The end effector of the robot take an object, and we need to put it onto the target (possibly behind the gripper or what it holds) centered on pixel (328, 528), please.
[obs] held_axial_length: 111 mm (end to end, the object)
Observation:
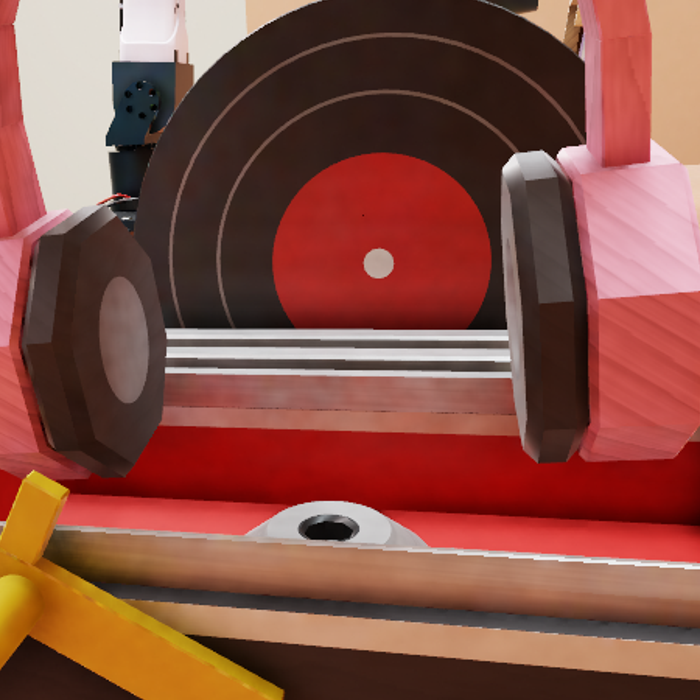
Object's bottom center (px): (324, 443)
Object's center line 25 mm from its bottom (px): (305, 308)
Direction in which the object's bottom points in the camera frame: [0.17, 0.92, 0.37]
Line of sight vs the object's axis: 61.1°
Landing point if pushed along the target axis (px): (327, 529)
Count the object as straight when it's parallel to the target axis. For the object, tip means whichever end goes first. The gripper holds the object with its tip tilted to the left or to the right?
The tip is tilted to the right.
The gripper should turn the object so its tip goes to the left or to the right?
So the tip goes to the left.
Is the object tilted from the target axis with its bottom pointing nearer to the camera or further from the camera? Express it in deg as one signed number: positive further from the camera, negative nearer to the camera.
6.9
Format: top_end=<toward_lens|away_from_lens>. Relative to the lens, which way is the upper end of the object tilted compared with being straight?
top_end=toward_lens
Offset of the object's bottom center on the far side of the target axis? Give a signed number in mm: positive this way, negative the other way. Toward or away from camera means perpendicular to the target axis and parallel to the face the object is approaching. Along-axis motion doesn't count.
0
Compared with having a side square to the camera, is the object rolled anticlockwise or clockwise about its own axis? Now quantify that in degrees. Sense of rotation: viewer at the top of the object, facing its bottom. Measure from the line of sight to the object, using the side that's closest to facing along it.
Clockwise, 10.8°
